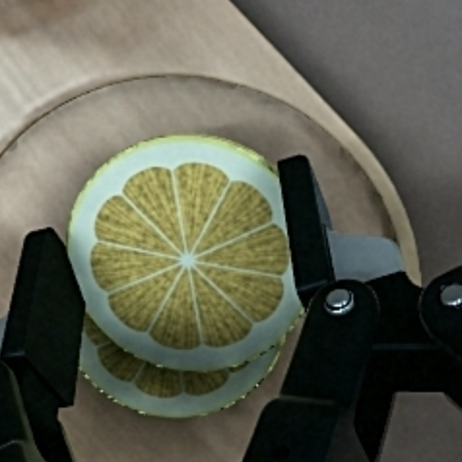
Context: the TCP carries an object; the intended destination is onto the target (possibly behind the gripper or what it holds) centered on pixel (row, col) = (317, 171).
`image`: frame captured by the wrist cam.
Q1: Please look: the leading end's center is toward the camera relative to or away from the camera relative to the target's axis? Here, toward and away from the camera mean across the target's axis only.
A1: Toward

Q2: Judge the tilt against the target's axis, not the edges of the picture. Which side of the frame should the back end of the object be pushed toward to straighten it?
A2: Right

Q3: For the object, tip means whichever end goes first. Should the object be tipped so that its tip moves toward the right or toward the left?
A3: Its tip should move toward the left.

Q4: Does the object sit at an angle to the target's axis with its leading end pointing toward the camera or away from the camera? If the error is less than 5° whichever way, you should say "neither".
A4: Toward

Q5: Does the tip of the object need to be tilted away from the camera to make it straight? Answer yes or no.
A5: yes

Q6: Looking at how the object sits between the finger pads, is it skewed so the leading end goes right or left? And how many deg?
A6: 0°

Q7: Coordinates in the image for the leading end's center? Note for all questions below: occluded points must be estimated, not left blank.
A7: [190, 254]

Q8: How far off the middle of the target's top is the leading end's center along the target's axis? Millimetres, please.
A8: 13.1 mm
